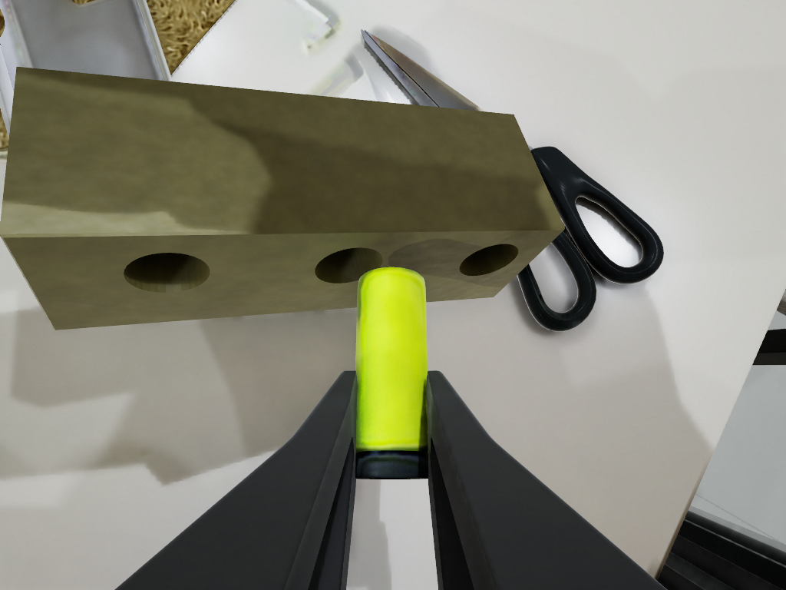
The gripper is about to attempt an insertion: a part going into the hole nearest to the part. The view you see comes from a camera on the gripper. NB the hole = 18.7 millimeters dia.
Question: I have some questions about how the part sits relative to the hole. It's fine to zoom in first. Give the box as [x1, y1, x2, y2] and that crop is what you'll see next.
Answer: [240, 10, 710, 480]
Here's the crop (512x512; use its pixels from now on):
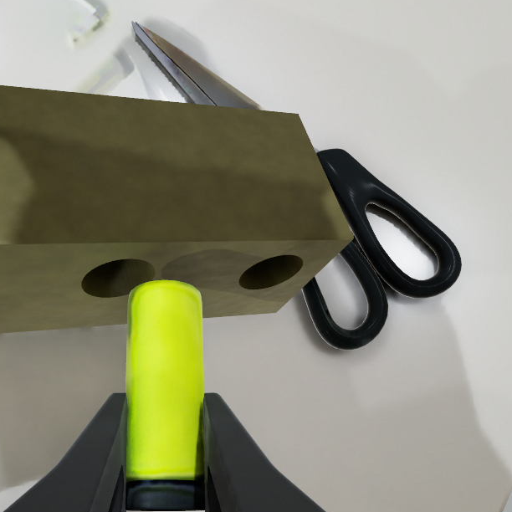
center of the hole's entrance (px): [118, 279]
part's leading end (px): [165, 292]
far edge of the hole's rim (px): [123, 295]
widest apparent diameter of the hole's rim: 75 px
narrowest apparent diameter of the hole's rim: 36 px
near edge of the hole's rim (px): [112, 261]
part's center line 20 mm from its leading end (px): [164, 375]
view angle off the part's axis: 67.0°
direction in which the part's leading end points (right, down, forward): [0.00, -0.93, 0.36]
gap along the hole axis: 8.6 mm
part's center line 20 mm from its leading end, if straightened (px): [186, 371]
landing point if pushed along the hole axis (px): [156, 261]
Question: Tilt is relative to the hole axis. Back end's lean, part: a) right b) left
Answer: b
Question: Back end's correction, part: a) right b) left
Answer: a
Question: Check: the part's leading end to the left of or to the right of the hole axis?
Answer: right
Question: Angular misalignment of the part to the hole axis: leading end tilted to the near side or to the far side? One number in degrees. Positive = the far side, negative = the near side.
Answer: -2.8
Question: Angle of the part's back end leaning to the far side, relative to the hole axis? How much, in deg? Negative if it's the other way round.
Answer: +2.8
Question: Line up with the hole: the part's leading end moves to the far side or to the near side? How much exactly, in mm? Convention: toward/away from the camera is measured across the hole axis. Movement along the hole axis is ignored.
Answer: 4.0 mm to the far side
